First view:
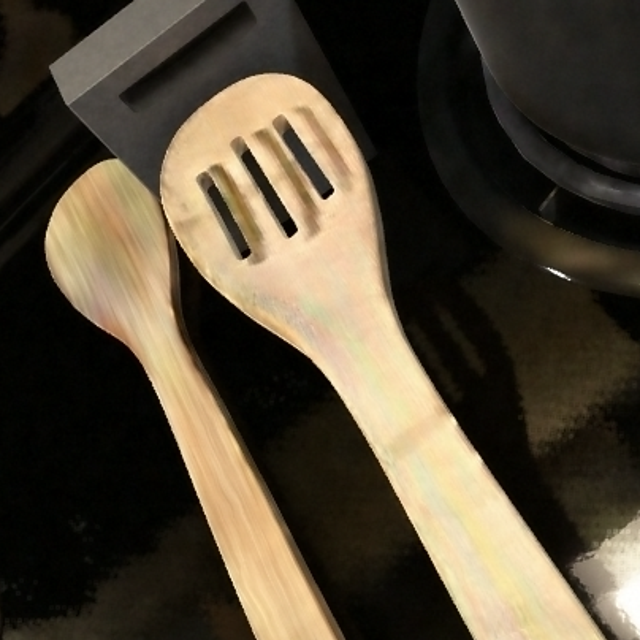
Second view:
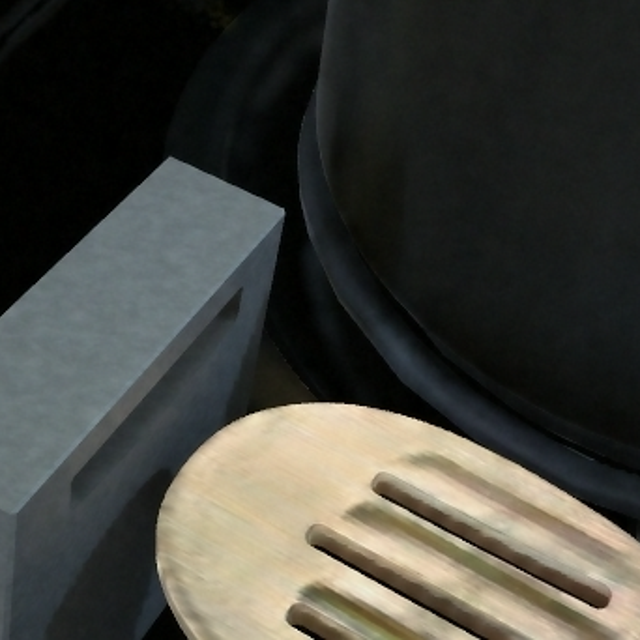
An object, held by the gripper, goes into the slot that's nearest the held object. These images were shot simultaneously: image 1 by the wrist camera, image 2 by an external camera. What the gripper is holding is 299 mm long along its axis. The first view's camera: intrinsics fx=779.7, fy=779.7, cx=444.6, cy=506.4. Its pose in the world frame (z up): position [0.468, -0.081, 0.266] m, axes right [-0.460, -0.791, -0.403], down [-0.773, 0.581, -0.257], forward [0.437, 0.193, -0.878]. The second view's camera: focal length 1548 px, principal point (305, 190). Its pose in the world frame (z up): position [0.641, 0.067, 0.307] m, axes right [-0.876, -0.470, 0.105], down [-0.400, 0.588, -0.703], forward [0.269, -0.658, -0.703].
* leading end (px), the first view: (215, 104)
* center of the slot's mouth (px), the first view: (190, 61)
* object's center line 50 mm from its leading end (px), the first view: (273, 200)
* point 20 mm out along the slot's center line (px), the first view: (212, 97)
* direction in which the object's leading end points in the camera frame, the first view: [-0.45, -0.77, 0.45]
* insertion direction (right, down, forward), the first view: [-0.46, -0.77, 0.44]
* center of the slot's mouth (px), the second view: (160, 397)
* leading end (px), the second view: (184, 471)
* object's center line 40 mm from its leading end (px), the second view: (427, 598)
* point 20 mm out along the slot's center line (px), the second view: (281, 458)
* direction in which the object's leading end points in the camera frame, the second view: [-0.88, -0.39, 0.28]
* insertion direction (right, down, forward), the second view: [-0.88, -0.40, 0.27]
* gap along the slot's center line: 6.1 mm
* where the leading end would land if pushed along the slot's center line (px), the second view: (149, 453)
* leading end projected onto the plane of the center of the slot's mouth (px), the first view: (209, 93)
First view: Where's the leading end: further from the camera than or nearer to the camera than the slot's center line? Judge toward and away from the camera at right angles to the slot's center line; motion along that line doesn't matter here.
further
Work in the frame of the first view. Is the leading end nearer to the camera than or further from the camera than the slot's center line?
further
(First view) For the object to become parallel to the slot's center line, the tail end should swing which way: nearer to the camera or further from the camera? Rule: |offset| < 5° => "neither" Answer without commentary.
neither
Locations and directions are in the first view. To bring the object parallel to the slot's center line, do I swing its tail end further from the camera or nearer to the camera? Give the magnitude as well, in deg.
further, 1°
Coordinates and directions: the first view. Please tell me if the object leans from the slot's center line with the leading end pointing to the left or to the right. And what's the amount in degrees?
0°
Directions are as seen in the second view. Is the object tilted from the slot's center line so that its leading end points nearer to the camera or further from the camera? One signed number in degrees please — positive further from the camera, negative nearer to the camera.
1
